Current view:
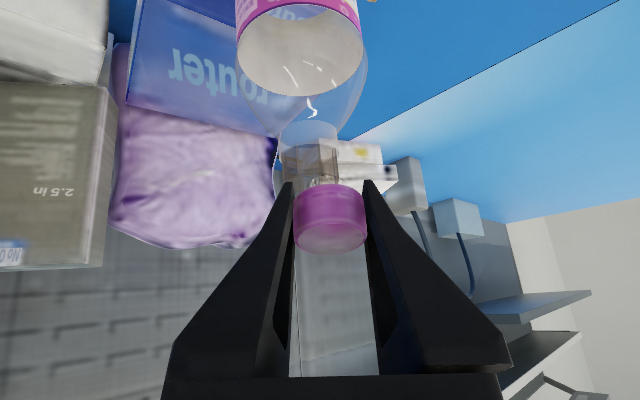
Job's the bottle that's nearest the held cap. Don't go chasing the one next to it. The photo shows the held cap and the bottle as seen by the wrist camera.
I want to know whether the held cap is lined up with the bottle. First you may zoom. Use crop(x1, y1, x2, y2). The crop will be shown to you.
crop(220, 120, 390, 290)
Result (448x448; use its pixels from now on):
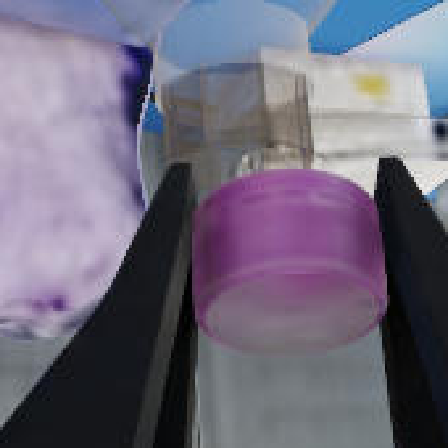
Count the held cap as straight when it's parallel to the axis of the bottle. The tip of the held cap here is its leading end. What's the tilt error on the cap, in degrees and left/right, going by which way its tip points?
2° right
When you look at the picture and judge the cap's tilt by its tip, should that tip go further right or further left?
The tip should go further left.
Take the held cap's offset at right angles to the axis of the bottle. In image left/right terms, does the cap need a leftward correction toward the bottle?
Yes
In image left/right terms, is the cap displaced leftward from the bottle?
No
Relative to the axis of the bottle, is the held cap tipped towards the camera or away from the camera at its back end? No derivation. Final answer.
towards
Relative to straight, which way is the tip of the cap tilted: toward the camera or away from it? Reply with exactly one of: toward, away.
away
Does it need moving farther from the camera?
No.
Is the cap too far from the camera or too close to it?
Too far from the camera, by 3.3 mm.
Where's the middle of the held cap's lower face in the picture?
(284,224)
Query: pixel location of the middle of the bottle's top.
(241,166)
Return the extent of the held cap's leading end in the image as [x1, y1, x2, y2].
[191, 166, 378, 273]
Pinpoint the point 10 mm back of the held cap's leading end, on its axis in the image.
(288,277)
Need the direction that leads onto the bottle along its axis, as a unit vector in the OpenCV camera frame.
[-0.09, -0.96, 0.28]
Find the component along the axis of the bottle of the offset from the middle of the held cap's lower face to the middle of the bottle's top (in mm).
9.4
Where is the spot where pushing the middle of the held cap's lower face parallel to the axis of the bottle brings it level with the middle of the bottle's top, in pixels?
(279,169)
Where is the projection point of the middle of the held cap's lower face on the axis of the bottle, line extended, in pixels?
(245,222)
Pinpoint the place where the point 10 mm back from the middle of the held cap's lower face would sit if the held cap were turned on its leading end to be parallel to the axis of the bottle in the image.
(290,285)
